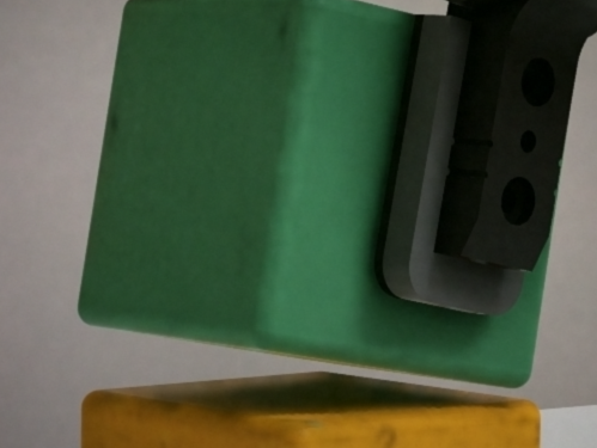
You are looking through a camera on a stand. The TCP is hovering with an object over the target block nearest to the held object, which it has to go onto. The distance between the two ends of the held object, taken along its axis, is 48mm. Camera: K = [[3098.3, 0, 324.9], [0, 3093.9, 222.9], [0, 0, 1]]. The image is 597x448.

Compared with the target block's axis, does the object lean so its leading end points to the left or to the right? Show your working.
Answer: Leading end at (299, 357)
30 mm back along its center line: (331, 146)
If it were straight, that would be at (302, 143)
The difference has a component of 28.5 px to the right
At about 7.15 px/mm, that's 28.5 / 7.15 = 4.0 mm
Its upper end leans asin(4.0 / 30) = 8° that way, so its leading end points to the left
Answer: left
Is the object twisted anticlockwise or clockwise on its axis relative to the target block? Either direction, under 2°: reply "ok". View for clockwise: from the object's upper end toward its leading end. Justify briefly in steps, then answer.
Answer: Across its leading end, its midline runs from (160, 335) to (430, 377)
Matched to the target block, that would run from (171, 337) to (418, 375)
So it's rolled about 6° clockwise
Answer: clockwise
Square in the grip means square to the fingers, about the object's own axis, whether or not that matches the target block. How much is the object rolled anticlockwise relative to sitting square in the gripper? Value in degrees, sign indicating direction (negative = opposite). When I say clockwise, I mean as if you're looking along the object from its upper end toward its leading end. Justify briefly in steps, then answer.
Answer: Across its leading end, its midline runs from (160, 335) to (430, 377)
Square in the fingers, that would run from (173, 337) to (416, 375)
So it's rolled about 7° clockwise
Answer: -7
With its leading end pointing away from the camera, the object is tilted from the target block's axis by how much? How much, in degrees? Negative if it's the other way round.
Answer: -7
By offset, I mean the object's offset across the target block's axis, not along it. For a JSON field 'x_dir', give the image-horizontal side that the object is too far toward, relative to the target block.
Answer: left
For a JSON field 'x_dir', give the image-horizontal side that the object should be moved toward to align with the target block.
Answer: right
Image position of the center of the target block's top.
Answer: (310, 394)
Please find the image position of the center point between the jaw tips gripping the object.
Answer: (313, 256)
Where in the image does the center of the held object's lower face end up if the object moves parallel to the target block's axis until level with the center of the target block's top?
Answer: (298, 395)
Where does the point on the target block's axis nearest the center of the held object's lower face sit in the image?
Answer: (311, 356)
